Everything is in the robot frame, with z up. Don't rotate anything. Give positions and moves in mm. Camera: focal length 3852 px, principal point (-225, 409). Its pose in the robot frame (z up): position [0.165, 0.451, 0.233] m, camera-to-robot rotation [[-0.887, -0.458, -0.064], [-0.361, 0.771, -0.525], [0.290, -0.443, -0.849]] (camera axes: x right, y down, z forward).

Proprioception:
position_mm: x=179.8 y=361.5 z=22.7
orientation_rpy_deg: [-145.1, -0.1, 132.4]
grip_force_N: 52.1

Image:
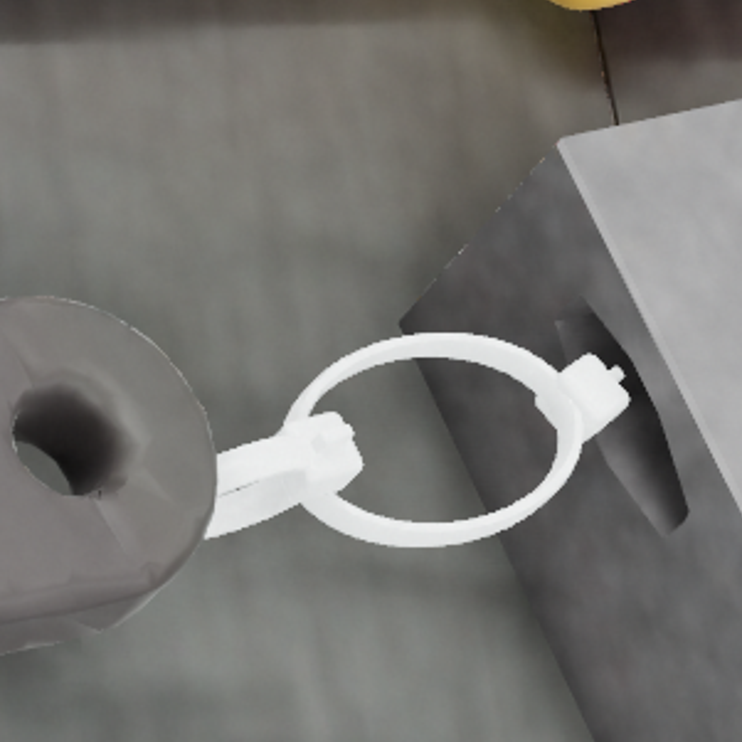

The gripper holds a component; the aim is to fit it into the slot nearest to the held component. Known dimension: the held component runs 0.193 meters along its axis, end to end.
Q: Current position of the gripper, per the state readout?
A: x=179.8 y=361.5 z=22.7
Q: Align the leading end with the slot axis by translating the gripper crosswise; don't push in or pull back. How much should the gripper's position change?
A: x=-0.8 y=0.9 z=-1.4
